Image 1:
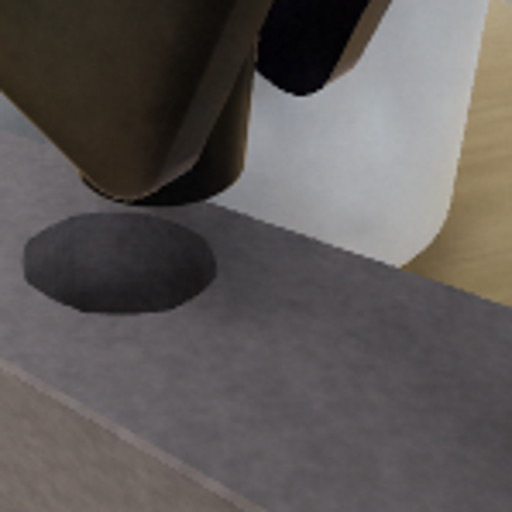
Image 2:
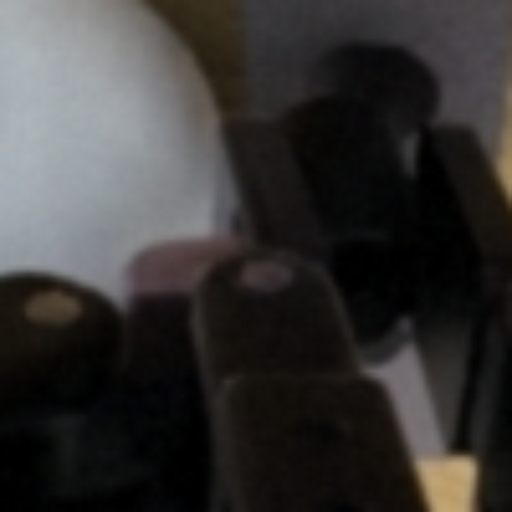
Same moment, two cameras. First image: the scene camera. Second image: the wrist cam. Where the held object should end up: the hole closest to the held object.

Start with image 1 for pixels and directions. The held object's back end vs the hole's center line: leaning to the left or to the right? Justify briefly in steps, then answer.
Leading end at (159,162)
10 mm back along its center line: (156,63)
If it were straight, that would be at (163,59)
The difference has a component of 7.6 px to the left
At about 11.5 px/mm, that's 7.6 / 11.5 = 0.7 mm
Its back end leans asin(0.7 / 10) = 4° that way, so its leading end points to the right
=> left
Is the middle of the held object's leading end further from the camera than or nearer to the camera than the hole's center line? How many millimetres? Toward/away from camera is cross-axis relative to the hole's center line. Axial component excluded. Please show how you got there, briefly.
Image 1: leading end at (159,162), hole at (118,258)
Image 2: leading end at (333,138), hole at (368,96)
Let g be the gap along the axis, d the offset away from image 1's camera, and s the offset to the right in image 1
s ≈ 3.6 mm
In image 1 it looks 8.8 mm out along the axis: 0.85 g + 0.52 d - 0.01 s = 8.8
In image 2 it looks -4.1 mm across the axis (right is positive): -0.83 d - 0.56 s = -4.1
Solving: g = 8.9 mm, d = 2.5 mm
=> further, 2.5 mm
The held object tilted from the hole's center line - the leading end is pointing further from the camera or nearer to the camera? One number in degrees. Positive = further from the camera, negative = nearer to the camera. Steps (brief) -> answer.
Leading end at (159,162)
10 mm back along its center line: (156,63)
If it were straight, that would be at (163,59)
The difference has a component of 3.6 px nearer to the camera
At about 3.56 px/mm, that's 3.6 / 3.56 = 1.0 mm
Its back end leans asin(1.0 / 10) = 6° that way, so its leading end points further from the camera
=> 6
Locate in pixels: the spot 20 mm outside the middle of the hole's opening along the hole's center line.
(122,54)
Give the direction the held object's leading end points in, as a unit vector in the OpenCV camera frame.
[0.08, 0.88, 0.47]
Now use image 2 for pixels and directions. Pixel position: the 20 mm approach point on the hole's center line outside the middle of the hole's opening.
(365,218)
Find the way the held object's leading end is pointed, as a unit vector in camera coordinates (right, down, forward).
[0.03, -0.77, 0.64]
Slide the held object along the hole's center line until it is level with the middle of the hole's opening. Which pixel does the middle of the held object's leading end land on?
(335,87)
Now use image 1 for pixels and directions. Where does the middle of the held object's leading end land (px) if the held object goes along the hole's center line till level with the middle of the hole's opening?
(156,245)
